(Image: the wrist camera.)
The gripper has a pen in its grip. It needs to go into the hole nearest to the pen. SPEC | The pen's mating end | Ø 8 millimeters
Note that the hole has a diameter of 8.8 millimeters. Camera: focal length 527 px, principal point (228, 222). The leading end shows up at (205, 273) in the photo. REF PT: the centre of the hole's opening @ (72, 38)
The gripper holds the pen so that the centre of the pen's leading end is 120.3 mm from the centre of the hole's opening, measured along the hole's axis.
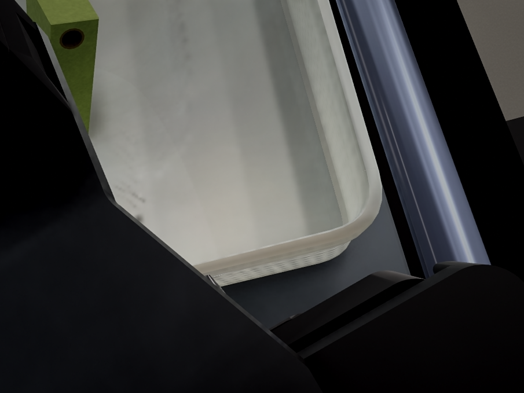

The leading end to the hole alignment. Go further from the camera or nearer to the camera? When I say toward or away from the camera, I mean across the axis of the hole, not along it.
Further
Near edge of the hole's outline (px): (68, 31)
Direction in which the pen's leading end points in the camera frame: [-0.46, -0.81, 0.35]
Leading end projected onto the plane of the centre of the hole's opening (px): (70, 35)
